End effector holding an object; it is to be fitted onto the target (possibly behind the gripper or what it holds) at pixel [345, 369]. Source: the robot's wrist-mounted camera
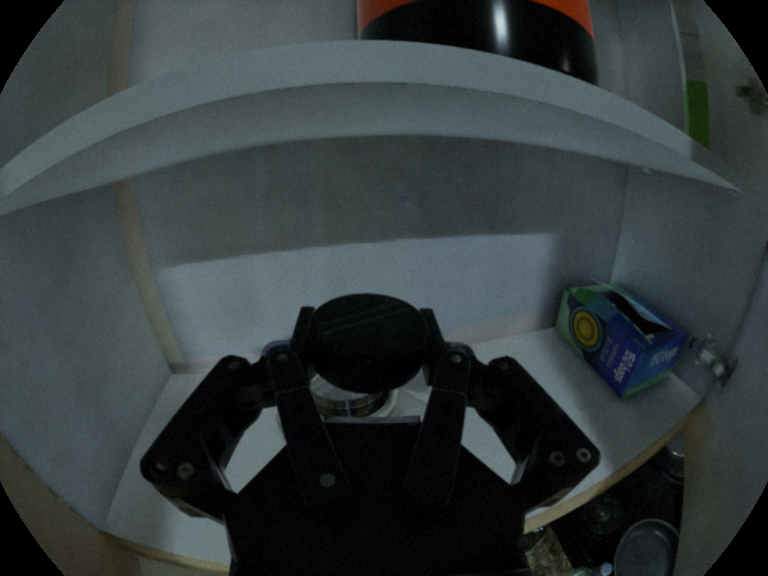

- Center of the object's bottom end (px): [367, 353]
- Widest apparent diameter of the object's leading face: 112 px
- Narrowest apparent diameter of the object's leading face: 72 px
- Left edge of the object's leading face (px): [311, 355]
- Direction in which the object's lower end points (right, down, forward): [-0.05, 0.89, 0.46]
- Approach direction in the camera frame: [0.03, 0.91, 0.42]
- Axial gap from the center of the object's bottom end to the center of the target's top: 14.5 mm
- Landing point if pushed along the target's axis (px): [369, 375]
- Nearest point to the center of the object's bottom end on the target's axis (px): [342, 348]
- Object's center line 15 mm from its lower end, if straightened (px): [365, 327]

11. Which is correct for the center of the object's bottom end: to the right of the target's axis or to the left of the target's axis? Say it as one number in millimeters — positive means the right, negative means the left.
12.1

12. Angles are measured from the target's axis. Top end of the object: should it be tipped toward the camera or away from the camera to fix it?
away

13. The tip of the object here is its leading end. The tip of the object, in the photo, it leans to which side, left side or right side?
left

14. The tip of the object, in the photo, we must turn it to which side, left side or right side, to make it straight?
right

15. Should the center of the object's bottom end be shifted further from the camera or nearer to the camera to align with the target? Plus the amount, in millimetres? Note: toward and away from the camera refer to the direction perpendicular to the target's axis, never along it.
Further, 6.5 mm

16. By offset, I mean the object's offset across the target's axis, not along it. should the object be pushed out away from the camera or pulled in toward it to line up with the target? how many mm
pushed out away from the camera, 6.5 mm
